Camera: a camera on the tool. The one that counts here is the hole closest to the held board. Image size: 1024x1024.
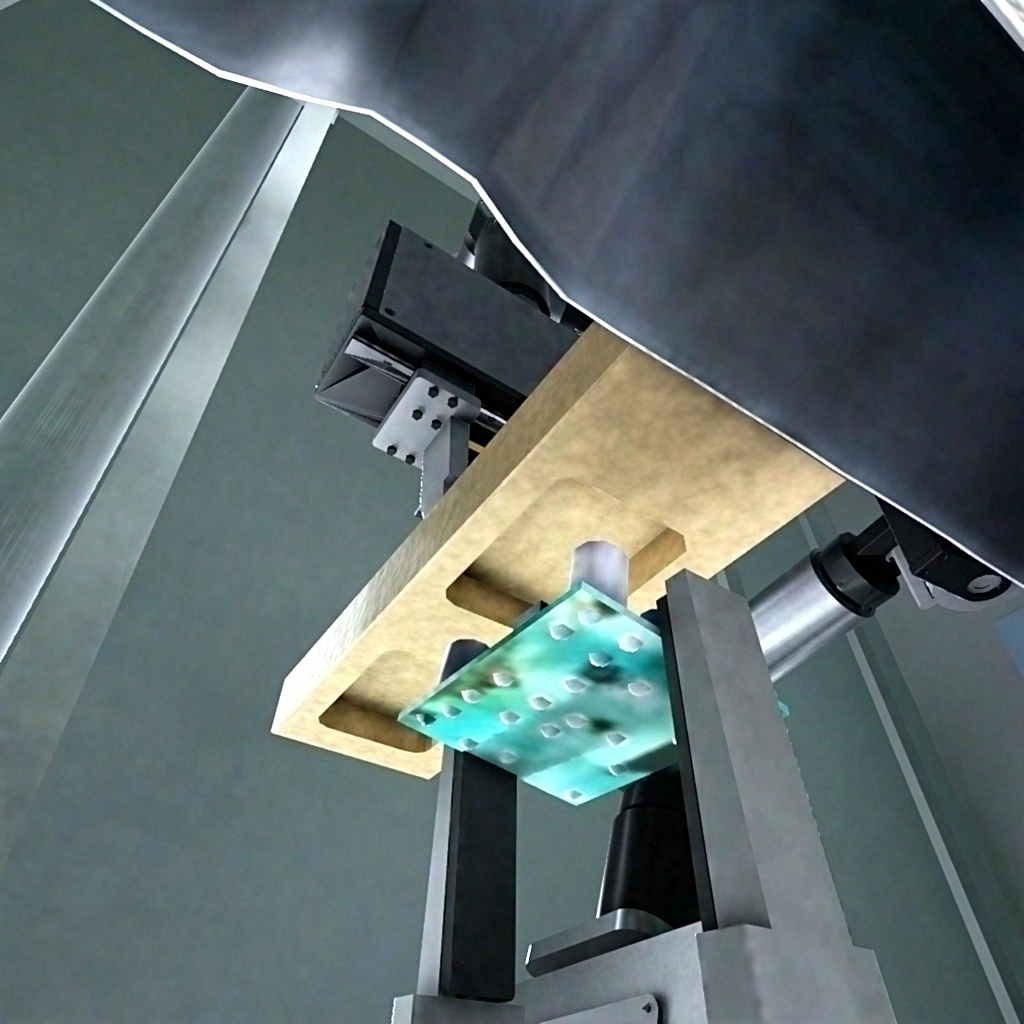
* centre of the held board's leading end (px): (581, 639)
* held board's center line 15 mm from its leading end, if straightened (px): (586, 712)
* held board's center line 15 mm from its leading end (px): (575, 710)
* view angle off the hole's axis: 50.0°
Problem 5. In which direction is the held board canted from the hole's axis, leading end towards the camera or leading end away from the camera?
away
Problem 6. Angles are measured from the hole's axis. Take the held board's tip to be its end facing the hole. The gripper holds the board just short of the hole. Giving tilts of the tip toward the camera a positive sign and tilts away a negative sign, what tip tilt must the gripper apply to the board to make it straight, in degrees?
+1.9°
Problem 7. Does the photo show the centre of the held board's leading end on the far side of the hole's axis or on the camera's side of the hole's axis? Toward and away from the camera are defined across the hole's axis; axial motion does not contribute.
camera's side
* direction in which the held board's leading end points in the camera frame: [0.14, -0.69, 0.71]
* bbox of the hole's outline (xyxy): [436, 470, 699, 649]
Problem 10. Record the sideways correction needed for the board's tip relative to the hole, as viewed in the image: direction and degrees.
Left, 7.2°
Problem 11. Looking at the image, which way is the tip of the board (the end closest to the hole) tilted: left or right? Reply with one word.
right
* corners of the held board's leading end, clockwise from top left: (437, 649), (597, 527), (746, 627), (570, 720)
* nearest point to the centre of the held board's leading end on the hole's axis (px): (568, 690)
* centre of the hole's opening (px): (562, 571)
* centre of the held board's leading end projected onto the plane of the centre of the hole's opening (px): (573, 517)
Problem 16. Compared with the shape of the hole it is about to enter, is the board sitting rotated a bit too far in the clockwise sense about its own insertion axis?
Yes
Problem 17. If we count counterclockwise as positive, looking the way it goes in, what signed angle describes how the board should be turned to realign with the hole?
2.2°
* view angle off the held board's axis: 53.7°
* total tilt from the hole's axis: 7.4°
